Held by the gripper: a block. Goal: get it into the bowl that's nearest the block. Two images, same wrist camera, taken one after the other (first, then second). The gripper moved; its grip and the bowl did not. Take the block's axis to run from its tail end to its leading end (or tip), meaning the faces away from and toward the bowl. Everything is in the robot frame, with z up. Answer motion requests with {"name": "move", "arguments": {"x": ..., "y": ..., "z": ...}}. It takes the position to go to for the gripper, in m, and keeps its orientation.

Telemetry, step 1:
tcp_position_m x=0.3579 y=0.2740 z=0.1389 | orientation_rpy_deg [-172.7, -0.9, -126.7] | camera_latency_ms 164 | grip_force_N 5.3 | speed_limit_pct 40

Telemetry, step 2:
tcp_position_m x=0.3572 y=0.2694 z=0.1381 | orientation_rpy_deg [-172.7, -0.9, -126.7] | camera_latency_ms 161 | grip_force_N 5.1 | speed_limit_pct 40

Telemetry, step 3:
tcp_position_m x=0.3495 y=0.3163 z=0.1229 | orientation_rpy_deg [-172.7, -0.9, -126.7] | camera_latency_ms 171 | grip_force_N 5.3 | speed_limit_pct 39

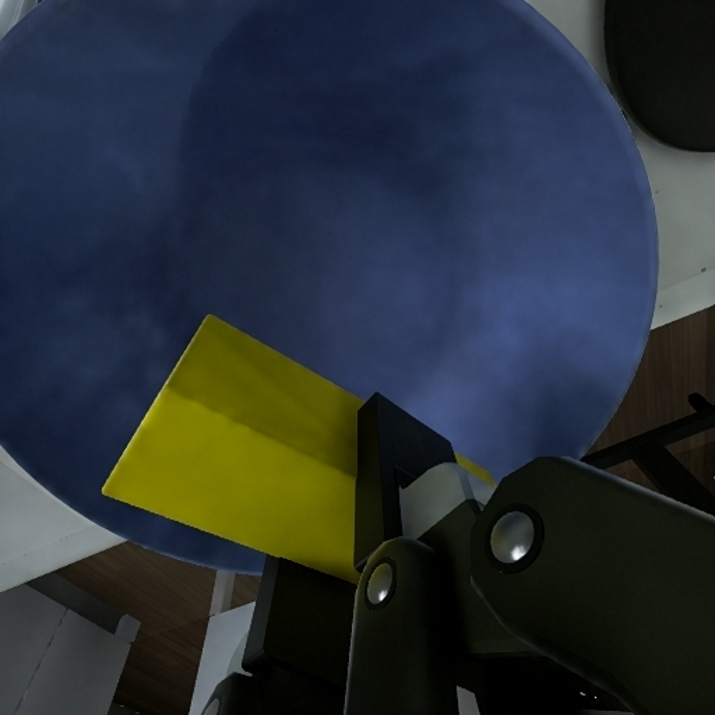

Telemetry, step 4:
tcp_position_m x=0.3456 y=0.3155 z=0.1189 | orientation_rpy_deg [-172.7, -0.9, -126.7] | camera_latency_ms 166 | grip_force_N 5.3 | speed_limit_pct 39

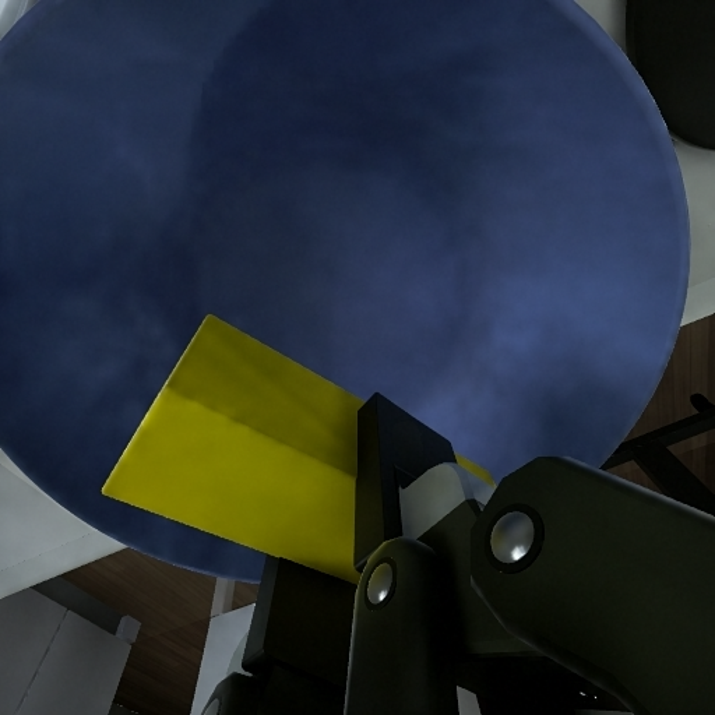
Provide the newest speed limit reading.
39%
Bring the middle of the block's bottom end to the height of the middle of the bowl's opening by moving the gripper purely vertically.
{"name": "move", "arguments": {"x": 0.3456, "y": 0.3155, "z": 0.1127}}
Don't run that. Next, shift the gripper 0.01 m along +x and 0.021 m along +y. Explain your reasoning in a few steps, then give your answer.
Now at x=0.3456 y=0.3155 z=0.1189
Move by x=0.0100 y=0.0210 z=0.0000
x: 0.3456 + 0.0100 = 0.3556
y: 0.3155 + 0.0210 = 0.3365
z: 0.1189 + 0.0000 = 0.1189
Answer: {"name": "move", "arguments": {"x": 0.3556, "y": 0.3365, "z": 0.1189}}
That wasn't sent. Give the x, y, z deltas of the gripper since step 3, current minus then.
x=-0.0039 y=-0.0008 z=-0.0040
